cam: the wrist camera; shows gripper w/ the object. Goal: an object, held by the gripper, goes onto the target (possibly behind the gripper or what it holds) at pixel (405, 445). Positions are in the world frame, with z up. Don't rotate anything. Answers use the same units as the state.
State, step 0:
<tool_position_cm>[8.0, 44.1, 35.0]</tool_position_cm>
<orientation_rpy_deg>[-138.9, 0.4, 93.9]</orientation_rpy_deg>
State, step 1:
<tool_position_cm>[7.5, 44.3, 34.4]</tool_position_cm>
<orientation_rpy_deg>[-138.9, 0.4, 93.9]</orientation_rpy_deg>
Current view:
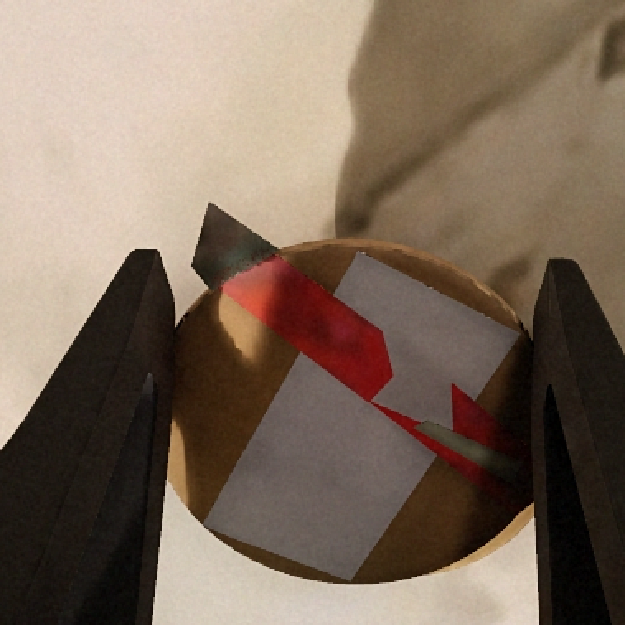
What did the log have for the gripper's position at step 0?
[8.0, 44.1, 35.0]
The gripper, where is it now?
[7.5, 44.3, 34.4]
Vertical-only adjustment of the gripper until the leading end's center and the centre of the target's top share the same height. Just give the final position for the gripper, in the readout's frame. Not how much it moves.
[7.5, 44.3, 30.9]
